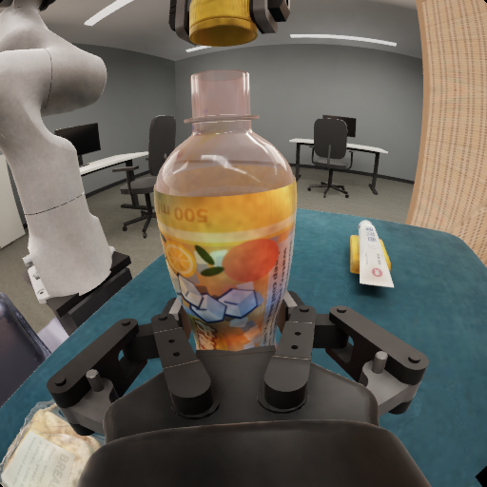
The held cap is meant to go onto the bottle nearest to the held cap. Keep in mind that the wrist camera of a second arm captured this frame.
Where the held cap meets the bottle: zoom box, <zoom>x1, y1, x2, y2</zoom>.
<zoom>150, 0, 280, 130</zoom>
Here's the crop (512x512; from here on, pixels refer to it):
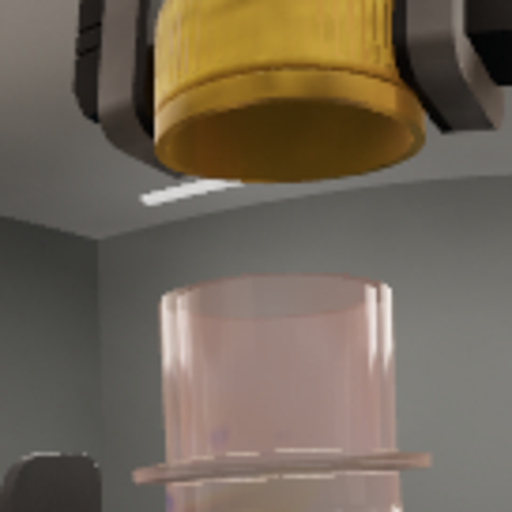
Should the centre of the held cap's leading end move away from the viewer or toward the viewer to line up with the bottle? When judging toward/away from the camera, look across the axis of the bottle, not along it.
toward
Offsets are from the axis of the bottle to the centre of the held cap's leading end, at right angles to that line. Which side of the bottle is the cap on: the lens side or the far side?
the far side
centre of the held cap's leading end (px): (289, 144)
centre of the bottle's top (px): (275, 296)
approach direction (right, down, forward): [0.02, 0.88, 0.48]
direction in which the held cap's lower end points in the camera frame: [0.03, 0.87, 0.48]
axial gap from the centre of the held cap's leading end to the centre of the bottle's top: 20.9 mm
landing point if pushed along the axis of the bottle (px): (292, 302)
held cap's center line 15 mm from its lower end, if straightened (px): (288, 42)
